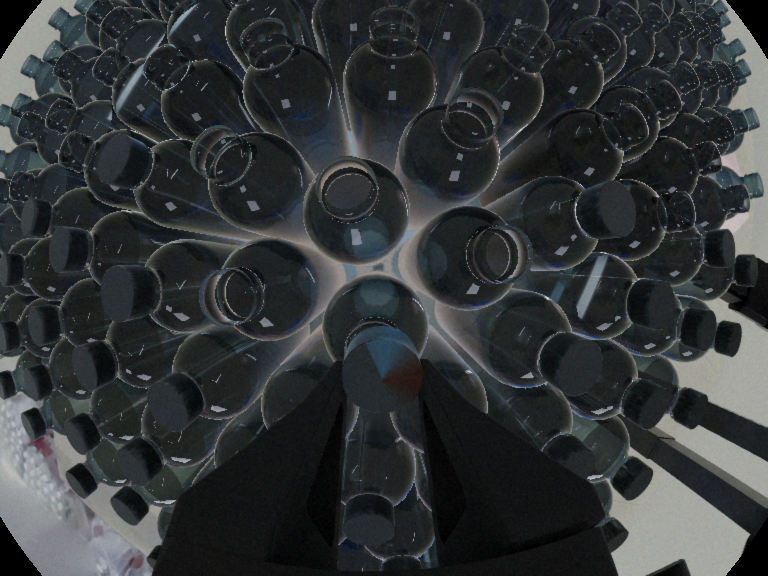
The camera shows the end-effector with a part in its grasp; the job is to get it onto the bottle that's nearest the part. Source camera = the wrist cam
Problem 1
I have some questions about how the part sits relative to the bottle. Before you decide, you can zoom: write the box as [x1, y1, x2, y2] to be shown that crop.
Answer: [320, 300, 470, 450]
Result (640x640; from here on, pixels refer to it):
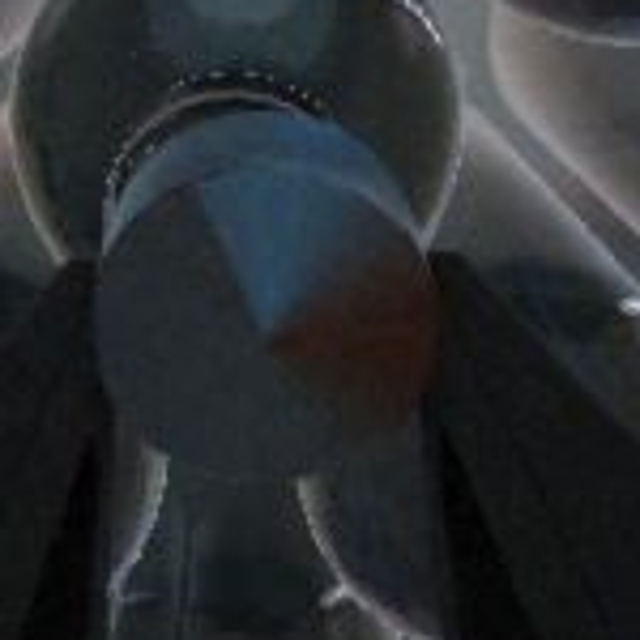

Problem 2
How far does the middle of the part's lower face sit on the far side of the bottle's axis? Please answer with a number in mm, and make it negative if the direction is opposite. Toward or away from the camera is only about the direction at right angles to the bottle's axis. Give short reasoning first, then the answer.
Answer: Leading end at x=262, y=258, bottle at x=231, y=242
Gap along the axis ≈ 4.0 mm
Pushed straight on, it lands at x=262, y=246
Its miss has a component of 4.2 px farther from the camera
Scale that way ≈ 10.2 px/mm
Offset = 4.2 / 10.2 = 0.4 mm
Answer: 0.4
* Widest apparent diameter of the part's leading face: 307 px
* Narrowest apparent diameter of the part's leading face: 282 px
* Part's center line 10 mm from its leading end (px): x=263, y=302
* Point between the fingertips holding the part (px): x=264, y=310
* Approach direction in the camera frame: [-0.02, -0.07, 1.00]
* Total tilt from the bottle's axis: 4°
